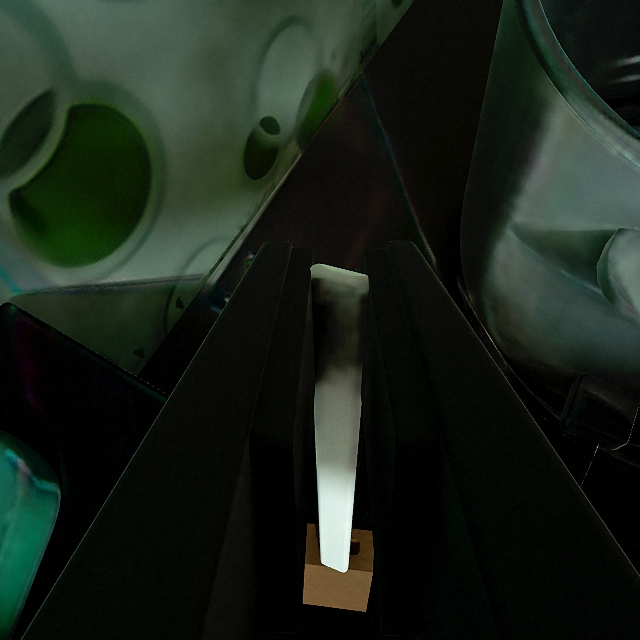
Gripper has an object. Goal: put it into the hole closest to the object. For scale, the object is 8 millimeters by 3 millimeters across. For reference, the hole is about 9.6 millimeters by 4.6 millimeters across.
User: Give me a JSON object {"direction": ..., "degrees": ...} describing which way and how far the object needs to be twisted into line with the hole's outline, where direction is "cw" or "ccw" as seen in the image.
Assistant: {"direction": "ccw", "degrees": 14.9}
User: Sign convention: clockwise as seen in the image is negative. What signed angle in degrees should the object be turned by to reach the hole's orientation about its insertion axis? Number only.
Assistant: 14.9
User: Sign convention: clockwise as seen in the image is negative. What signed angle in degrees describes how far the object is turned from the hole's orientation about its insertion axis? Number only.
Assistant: -14.9
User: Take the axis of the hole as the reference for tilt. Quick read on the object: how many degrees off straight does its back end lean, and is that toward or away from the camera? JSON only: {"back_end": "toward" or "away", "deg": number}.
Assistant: {"back_end": "toward", "deg": 5.3}
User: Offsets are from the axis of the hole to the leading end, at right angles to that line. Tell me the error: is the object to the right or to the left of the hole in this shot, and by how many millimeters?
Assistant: To the left, 2.4 millimeters
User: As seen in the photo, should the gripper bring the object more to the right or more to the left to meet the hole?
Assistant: It should bring it more to the right.
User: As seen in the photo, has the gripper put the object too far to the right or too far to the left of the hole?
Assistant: It has put it too far to the left.
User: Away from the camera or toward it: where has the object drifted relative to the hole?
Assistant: Toward it
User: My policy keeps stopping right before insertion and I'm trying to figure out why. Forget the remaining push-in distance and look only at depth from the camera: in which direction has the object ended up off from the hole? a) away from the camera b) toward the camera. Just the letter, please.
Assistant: b
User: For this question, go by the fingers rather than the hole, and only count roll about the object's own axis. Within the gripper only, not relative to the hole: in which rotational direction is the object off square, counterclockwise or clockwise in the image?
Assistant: Clockwise
